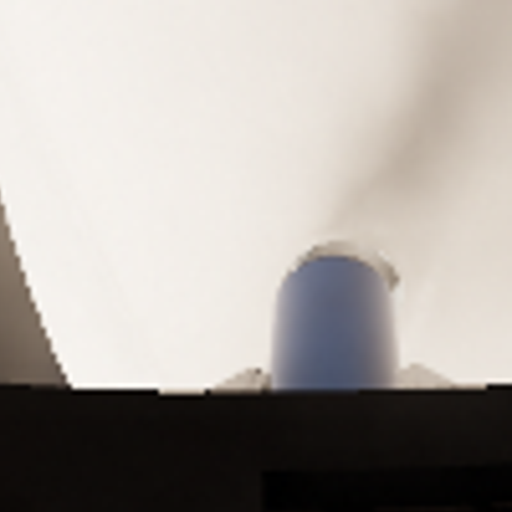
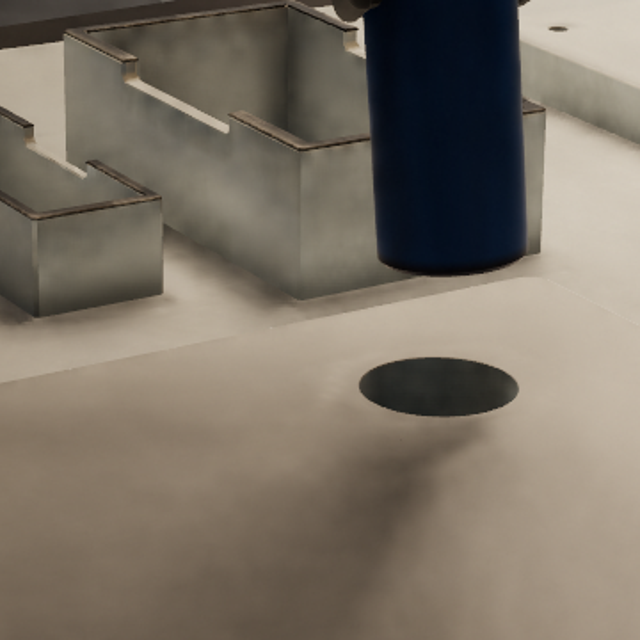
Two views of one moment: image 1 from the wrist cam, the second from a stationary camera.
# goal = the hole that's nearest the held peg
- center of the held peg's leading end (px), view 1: [334, 306]
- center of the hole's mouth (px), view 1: [341, 295]
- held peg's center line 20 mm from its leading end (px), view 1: [334, 379]
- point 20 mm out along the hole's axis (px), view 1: [333, 351]
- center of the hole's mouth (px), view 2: [438, 385]
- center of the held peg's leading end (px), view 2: [453, 256]
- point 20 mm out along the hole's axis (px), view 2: [443, 210]
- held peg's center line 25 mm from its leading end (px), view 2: [441, 21]
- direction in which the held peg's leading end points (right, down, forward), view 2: [0.03, 0.95, 0.32]
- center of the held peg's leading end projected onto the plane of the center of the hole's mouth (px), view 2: [449, 403]
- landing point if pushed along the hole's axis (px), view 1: [341, 262]
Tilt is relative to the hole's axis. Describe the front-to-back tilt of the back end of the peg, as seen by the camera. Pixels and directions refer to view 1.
Leaning away from the camera
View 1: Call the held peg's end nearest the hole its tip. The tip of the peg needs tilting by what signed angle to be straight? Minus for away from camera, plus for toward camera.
-4°
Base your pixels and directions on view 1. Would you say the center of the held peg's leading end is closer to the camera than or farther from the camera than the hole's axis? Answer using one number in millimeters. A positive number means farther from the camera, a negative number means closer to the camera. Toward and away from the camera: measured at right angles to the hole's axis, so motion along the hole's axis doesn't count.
-5.2
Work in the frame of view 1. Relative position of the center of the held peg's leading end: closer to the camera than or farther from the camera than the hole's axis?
closer
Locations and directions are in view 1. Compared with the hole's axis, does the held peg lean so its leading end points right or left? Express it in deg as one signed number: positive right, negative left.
-4
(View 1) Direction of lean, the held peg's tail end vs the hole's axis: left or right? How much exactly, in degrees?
right, 4°
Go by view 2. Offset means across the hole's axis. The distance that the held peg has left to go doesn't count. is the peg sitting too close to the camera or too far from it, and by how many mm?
too close to the camera, 5.1 mm
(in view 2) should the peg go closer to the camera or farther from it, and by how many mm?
farther from the camera, 5.1 mm
